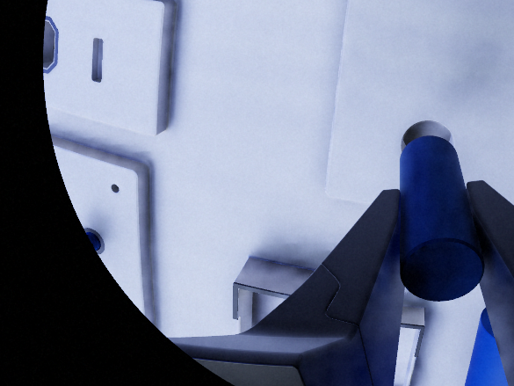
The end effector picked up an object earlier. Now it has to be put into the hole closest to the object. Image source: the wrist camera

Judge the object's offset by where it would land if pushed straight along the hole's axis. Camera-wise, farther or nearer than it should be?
Nearer
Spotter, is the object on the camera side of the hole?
Yes
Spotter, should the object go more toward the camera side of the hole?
No
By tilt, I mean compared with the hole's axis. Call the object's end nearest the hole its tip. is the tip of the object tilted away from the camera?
no
